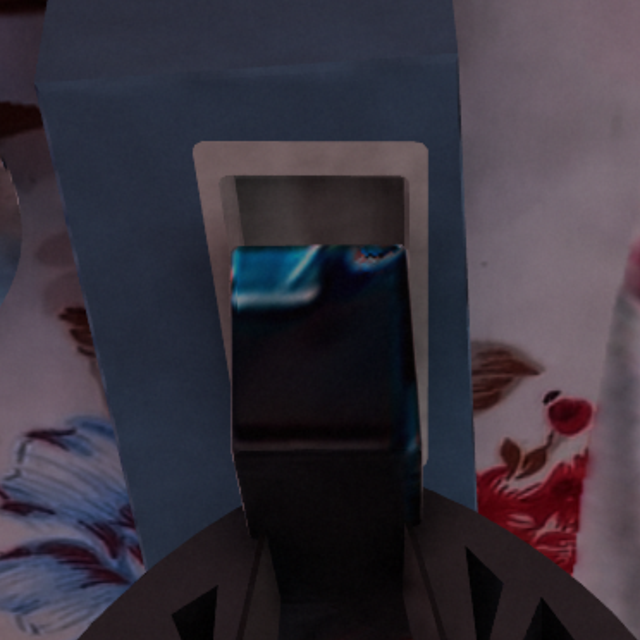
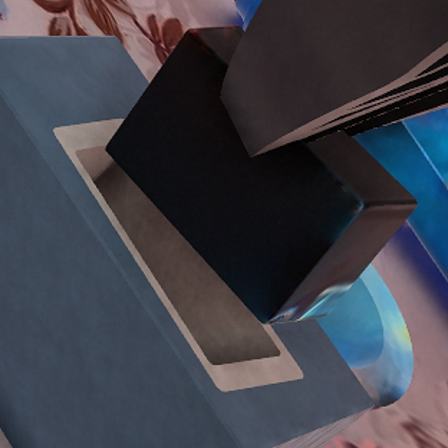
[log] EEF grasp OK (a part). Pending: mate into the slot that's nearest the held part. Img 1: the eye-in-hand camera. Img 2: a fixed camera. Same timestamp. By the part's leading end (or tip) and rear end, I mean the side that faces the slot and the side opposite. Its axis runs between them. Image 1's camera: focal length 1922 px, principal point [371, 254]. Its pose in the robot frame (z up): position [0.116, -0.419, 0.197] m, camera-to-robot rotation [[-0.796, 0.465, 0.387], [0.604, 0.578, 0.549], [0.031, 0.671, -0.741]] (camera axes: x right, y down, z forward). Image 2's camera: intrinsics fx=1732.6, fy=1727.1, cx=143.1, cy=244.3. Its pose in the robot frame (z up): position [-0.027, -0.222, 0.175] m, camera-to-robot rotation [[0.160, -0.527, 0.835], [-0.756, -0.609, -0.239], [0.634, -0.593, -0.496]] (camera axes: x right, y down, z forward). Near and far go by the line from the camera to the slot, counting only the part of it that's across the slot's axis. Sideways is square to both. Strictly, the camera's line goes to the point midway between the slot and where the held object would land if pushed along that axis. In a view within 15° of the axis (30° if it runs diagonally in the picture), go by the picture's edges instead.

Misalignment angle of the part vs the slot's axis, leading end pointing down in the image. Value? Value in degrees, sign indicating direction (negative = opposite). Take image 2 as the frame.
9.3
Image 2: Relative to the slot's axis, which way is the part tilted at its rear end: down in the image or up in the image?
up
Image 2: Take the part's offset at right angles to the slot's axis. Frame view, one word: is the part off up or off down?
down
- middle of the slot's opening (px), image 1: [329, 319]
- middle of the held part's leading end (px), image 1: [332, 355]
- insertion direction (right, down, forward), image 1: [-0.03, -0.67, 0.74]
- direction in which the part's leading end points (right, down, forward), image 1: [-0.05, -0.78, 0.62]
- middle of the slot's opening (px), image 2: [174, 252]
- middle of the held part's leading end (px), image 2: [209, 233]
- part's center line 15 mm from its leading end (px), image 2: [261, 165]
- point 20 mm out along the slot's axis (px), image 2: [255, 178]
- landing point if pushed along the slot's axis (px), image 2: [178, 260]
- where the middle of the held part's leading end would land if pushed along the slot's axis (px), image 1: [331, 308]
